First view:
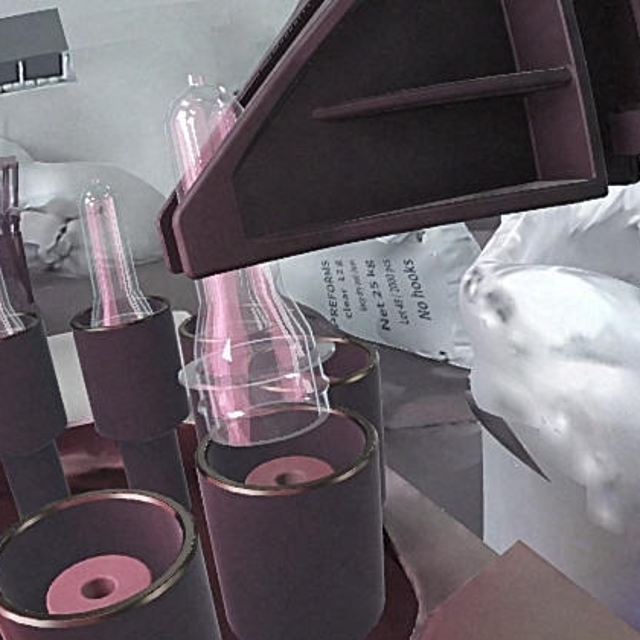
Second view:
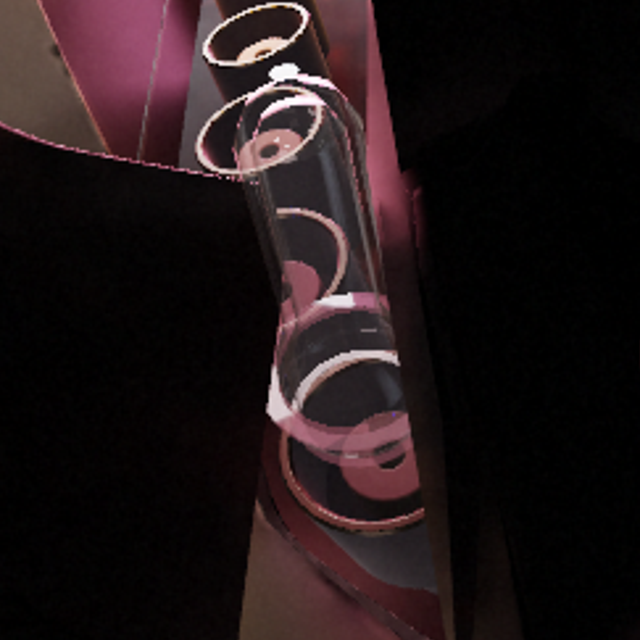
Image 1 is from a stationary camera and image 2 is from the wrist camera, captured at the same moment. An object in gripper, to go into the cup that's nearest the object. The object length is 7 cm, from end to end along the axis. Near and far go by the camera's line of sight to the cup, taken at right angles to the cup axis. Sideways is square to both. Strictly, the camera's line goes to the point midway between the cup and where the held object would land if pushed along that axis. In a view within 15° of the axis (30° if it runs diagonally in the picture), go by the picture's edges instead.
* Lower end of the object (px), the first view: [268, 420]
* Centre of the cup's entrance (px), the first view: [285, 441]
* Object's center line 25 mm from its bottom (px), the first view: [243, 301]
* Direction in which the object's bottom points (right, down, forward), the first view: [0.20, 0.93, 0.30]
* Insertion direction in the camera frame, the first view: [0.14, 0.90, 0.41]
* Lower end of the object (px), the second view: [361, 405]
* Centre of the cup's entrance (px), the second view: [377, 435]
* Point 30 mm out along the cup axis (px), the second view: [330, 352]
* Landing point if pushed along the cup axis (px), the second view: [370, 421]
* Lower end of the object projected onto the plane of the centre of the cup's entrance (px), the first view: [272, 448]

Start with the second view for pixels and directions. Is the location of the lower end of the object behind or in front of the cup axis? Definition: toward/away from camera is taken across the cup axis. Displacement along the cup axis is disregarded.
Behind

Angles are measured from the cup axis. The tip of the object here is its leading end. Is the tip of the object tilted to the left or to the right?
The tip is tilted to the left.

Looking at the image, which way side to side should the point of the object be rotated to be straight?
Right

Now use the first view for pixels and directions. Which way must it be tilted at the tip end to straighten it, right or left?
left

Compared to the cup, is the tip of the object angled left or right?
Right.
